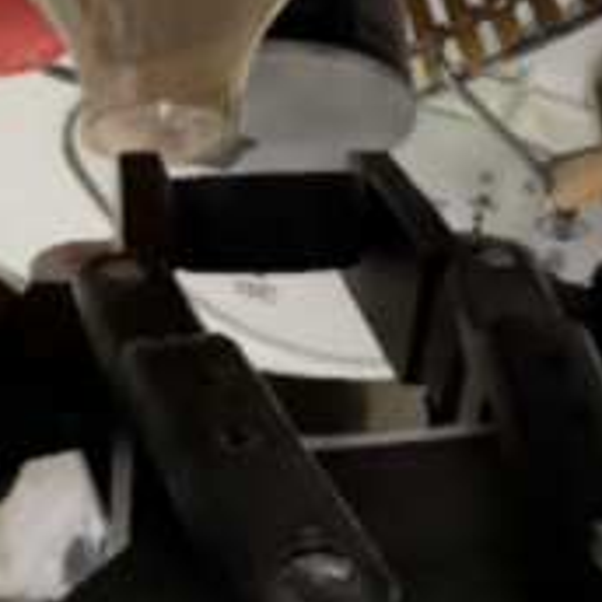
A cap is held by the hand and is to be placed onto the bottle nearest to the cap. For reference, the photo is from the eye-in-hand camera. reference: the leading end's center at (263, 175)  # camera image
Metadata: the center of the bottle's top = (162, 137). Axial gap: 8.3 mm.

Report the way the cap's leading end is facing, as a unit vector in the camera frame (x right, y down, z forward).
[-0.02, -1.00, 0.07]
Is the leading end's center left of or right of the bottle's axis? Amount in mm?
Right, 15.6 mm
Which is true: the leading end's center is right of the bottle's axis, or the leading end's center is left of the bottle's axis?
Right
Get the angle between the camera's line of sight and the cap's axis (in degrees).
88.4°
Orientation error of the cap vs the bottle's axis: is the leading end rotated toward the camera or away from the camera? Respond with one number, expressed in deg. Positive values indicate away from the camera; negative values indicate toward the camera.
-20.1
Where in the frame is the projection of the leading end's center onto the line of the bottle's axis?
(161, 186)
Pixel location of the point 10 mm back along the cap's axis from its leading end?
(264, 241)
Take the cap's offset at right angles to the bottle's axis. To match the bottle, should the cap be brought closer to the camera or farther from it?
Farther
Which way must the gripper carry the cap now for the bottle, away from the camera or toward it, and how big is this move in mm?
Away from the camera, 4.1 mm.
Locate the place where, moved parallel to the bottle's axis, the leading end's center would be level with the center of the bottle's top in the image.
(262, 125)
